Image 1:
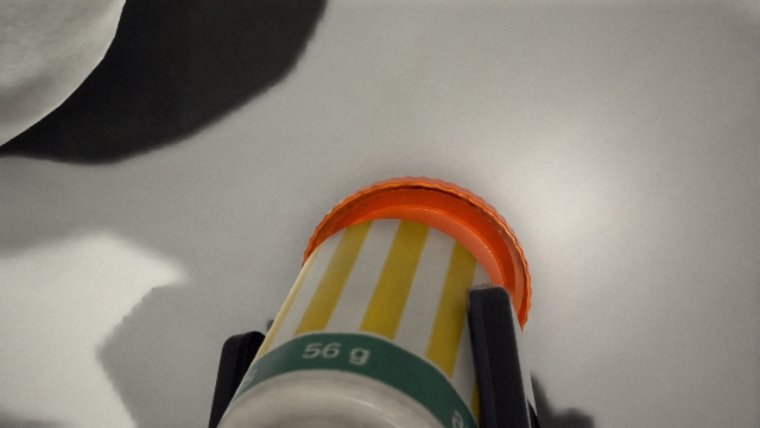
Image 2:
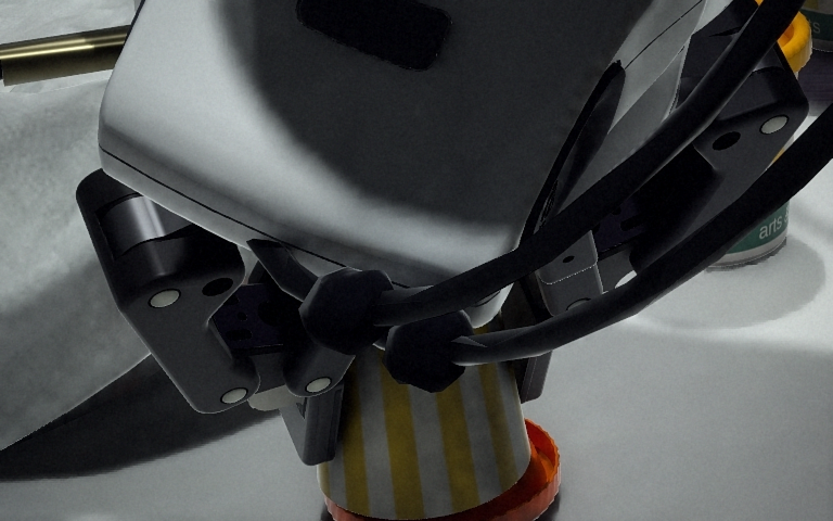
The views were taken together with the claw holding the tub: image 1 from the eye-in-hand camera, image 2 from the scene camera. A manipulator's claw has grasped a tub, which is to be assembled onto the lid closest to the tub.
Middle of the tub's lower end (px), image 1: (394, 318)
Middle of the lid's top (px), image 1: (411, 295)
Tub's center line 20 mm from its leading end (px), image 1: (377, 367)
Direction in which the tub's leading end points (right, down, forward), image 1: [0.18, -0.30, 0.94]
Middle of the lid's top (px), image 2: (439, 460)
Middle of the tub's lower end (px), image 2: (423, 463)
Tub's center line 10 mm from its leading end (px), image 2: (418, 422)
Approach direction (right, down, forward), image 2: [0.09, 0.89, 0.45]
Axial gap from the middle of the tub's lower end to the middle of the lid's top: 2 mm
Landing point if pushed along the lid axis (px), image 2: (424, 472)
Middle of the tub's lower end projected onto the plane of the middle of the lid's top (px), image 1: (395, 312)

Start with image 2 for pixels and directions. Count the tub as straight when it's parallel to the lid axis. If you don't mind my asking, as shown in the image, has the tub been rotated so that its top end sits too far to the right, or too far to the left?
Its top end sits 2° too far to the left.

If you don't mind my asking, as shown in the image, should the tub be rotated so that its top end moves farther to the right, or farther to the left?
Its top end should move 2° farther to the right.

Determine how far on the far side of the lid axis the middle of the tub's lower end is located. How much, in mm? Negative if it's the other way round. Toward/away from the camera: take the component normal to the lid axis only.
-5

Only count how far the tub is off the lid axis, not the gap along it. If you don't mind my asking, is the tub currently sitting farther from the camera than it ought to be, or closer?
closer

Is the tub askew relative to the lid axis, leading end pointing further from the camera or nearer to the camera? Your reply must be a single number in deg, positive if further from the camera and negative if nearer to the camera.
-1

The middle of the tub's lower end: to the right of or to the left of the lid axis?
Left

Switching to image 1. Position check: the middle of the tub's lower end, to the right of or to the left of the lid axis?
Left
